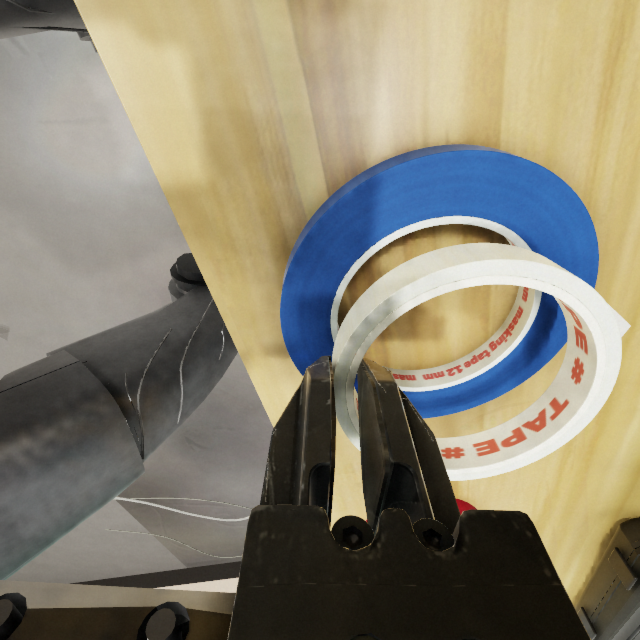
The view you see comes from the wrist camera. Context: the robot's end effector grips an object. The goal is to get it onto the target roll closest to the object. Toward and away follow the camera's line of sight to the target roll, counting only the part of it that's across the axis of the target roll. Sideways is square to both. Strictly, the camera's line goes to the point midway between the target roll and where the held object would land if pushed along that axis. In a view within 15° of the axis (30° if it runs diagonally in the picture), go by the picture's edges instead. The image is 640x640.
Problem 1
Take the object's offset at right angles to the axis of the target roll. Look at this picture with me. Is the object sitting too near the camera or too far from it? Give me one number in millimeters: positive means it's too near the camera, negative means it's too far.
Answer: -10 mm
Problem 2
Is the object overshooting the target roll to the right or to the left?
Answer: right
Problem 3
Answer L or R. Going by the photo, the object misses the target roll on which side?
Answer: R
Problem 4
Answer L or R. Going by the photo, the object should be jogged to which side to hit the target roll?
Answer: L
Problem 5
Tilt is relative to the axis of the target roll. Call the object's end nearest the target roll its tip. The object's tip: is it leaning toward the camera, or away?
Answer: away
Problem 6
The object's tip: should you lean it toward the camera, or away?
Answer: toward
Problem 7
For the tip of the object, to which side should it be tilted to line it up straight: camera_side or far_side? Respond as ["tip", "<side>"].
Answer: ["tip", "camera_side"]
